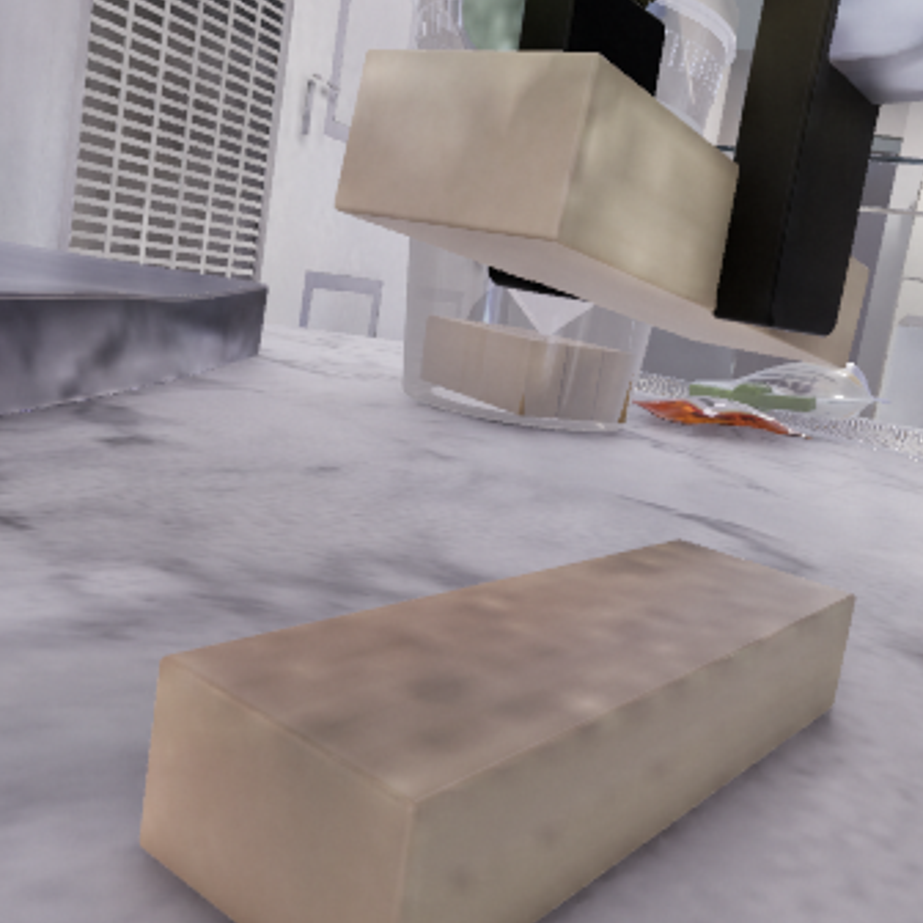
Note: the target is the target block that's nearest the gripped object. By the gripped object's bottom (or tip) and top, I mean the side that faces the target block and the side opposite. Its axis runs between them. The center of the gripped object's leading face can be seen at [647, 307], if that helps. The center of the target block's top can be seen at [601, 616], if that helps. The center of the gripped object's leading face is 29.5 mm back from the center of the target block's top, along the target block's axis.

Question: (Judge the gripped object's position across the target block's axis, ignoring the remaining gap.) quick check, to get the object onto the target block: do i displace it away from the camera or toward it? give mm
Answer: toward the camera, 24 mm

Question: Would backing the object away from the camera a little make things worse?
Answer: Yes

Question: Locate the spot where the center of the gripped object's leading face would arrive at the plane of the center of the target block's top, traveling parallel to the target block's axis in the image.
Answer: [604, 551]

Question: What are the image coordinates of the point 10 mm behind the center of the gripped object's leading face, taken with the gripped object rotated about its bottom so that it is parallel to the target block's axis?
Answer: [662, 221]

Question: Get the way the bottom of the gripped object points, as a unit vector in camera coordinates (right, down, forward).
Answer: [-0.22, 0.97, 0.05]

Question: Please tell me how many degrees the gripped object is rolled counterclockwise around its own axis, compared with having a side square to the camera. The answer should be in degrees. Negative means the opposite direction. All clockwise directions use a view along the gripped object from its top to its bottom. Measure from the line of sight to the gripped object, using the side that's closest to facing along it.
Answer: -30

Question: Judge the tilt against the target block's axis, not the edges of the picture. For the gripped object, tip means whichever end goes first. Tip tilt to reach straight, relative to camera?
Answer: 5° away from the camera.

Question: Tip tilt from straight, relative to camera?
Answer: 5° toward the camera.

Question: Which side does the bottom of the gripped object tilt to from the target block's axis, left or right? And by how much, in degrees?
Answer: left, 3°

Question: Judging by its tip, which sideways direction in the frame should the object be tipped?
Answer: Right
